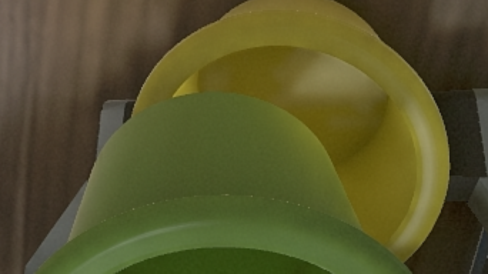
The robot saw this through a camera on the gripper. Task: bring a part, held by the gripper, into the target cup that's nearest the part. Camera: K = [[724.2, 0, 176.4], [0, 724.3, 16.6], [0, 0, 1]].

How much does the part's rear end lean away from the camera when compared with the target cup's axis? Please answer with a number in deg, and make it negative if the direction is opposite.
1
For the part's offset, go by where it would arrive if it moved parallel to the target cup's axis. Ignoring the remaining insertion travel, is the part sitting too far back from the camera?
Yes.
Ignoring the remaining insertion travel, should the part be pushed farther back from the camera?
No.
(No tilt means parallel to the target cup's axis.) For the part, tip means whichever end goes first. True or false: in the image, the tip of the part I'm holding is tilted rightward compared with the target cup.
False
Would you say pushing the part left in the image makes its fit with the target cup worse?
Yes
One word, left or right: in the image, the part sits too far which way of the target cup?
left
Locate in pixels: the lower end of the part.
(212, 202)
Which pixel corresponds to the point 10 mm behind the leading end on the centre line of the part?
(214, 243)
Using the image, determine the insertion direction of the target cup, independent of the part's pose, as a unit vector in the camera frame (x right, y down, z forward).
[0.19, -0.30, 0.93]
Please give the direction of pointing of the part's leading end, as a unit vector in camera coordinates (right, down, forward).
[0.02, -0.36, 0.93]
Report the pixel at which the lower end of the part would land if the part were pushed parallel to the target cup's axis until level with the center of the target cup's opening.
(222, 165)
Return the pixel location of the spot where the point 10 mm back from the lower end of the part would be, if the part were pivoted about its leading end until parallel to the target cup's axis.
(202, 239)
